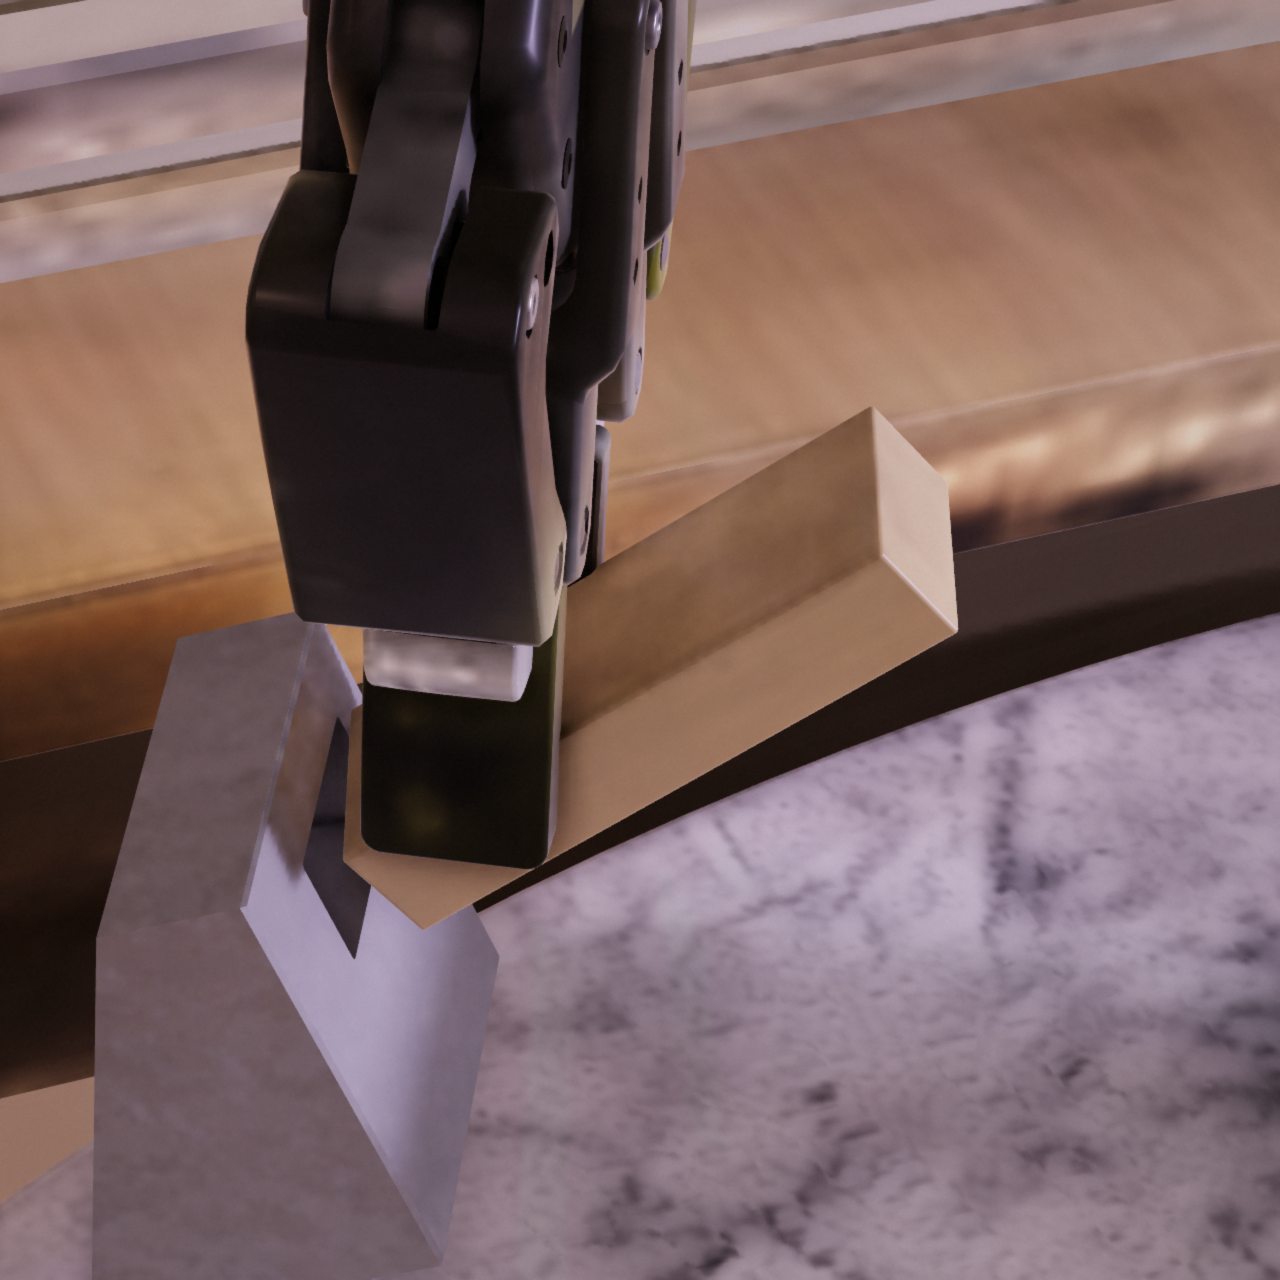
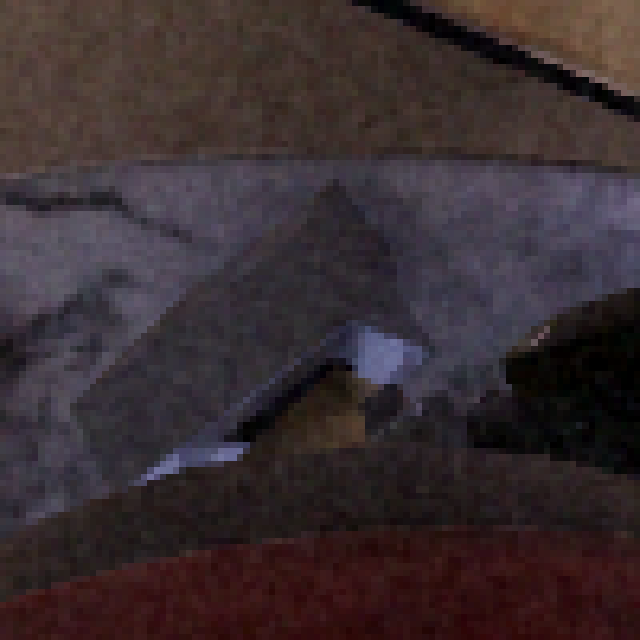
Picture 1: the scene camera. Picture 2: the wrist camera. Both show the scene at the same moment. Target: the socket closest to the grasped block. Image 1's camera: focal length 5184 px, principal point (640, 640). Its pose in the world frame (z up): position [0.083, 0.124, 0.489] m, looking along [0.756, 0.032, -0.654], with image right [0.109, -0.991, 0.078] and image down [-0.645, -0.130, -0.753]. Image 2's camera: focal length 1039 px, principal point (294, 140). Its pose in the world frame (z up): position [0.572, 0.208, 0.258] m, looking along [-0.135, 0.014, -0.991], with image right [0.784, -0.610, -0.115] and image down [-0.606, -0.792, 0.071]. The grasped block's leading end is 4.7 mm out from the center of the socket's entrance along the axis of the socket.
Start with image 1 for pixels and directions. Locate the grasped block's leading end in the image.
(385, 820)
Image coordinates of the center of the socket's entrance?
(346, 837)
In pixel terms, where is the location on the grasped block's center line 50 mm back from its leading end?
(731, 622)
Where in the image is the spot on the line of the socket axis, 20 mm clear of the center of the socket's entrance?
(505, 803)
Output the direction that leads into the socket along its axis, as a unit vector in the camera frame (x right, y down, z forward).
[-0.93, 0.20, 0.31]
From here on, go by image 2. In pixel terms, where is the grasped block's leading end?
(308, 421)
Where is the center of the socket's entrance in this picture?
(287, 404)
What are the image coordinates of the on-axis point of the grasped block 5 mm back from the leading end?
(321, 443)
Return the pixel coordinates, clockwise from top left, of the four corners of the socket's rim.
(212, 444), (330, 358), (358, 365), (248, 445)
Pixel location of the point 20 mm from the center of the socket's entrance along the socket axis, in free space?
(346, 504)
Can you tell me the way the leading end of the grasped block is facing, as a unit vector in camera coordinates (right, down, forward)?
[-0.43, -0.59, 0.68]
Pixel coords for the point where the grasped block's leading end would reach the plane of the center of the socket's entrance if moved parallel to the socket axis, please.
(295, 398)
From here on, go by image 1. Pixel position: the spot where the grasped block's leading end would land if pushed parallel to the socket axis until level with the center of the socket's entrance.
(348, 828)
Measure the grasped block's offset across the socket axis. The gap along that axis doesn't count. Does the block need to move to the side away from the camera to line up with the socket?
No
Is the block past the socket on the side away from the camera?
Yes
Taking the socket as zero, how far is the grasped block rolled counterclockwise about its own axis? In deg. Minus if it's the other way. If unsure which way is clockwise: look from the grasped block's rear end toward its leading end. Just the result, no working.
5
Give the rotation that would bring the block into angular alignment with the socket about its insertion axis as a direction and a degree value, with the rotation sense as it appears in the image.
clockwise 5 deg
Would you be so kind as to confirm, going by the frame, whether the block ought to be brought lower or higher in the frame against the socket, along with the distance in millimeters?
Lower, 1 mm
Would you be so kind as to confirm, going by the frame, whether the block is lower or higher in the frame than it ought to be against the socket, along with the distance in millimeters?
Higher, 1 mm
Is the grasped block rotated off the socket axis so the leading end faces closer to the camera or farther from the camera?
Farther
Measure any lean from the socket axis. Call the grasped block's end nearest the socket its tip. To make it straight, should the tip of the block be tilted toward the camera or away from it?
The tip should be tilted 8° toward the camera.
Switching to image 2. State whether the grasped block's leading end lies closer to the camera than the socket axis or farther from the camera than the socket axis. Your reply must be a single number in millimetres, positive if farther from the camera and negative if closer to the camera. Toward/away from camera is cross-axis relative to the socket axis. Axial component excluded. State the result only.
0
